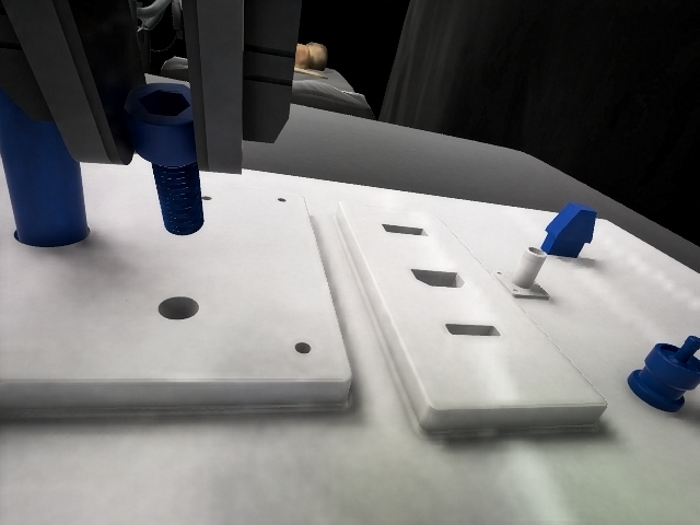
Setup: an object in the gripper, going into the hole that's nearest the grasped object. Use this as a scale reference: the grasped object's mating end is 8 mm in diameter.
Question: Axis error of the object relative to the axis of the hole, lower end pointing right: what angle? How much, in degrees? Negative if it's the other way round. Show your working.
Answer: Lower end at x=184, y=222
20 mm back along its center line: x=172, y=145
If it were straight, that would be at x=185, y=127
The difference has a component of 12.7 px left
At about 5.96 px/mm, that's 12.7 / 5.96 = 2.1 mm
Its top leans asin(2.1 / 20) = 6° that way, so its lower end points right
Answer: 6
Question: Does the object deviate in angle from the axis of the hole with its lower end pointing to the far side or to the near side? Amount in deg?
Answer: 21 deg to the far side
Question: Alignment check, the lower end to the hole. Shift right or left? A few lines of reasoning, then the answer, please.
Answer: Lower end at x=184, y=222, hole at x=179, y=307
Gap along the axis ≈ 23.0 mm
Pushed straight in, it lands at x=183, y=307
Its miss has a component of 4.4 px right
Scale that way ≈ 4.49 px/mm
Offset = 4.4 / 4.49 = 1.0 mm
Answer: left
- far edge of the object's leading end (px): x=183, y=208
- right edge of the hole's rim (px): x=198, y=306
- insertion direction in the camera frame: [-0.21, 0.85, 0.48]
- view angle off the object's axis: 43 deg
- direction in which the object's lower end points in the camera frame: [-0.21, 0.60, 0.77]
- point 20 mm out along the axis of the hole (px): x=179, y=234
